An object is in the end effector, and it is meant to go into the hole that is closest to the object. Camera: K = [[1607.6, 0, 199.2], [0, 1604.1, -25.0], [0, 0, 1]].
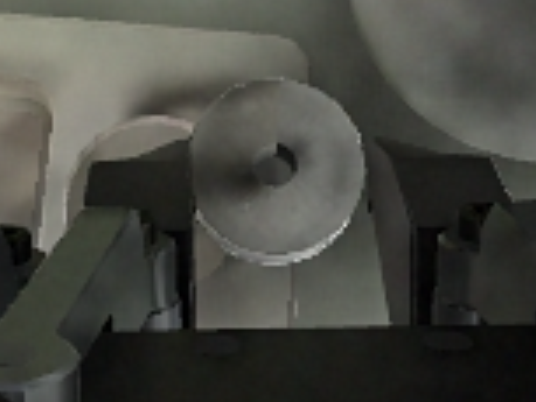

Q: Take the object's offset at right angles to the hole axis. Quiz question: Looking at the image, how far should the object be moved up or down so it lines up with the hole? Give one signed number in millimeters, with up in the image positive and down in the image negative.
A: -2 mm

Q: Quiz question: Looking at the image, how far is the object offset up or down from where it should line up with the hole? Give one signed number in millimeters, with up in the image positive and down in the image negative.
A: +2 mm

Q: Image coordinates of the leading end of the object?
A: (272, 178)

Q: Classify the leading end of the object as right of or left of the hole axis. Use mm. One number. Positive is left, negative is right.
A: -18

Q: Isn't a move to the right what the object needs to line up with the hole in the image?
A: No

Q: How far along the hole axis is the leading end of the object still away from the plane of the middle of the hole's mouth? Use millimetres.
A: Unclear when looking along the axis: probably 0 to 16 mm. A look from the side would settle it.

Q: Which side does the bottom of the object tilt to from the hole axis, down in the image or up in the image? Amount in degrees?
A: 0°

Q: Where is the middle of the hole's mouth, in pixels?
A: (152, 203)

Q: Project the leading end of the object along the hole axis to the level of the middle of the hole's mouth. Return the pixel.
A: (269, 187)

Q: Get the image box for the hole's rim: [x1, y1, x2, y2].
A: [62, 114, 243, 294]

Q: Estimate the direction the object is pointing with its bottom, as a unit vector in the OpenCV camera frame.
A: [0.00, 0.30, 0.95]

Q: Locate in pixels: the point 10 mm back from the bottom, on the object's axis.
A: (275, 166)
